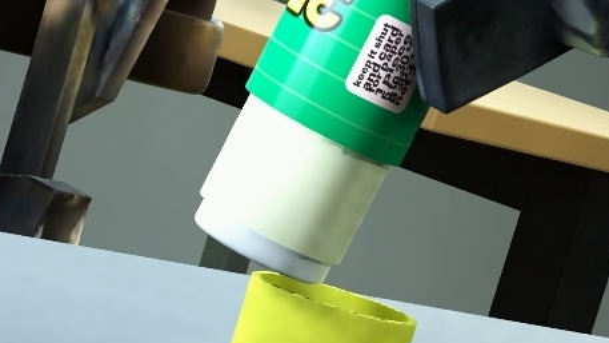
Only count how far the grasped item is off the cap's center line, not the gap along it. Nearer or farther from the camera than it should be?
nearer
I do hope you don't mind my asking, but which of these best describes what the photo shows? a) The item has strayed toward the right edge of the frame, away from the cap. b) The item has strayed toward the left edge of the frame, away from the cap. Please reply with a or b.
b
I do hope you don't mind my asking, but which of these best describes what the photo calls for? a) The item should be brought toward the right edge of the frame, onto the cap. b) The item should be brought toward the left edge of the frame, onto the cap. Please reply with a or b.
a
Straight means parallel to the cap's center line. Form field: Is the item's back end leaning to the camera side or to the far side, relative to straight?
The back end leans 2° to the camera side.
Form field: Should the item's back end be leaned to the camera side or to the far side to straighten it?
The back end should be leaned 2° to the far side.
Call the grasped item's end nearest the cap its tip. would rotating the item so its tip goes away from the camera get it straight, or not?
no
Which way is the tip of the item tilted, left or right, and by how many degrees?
Left, 10 degrees
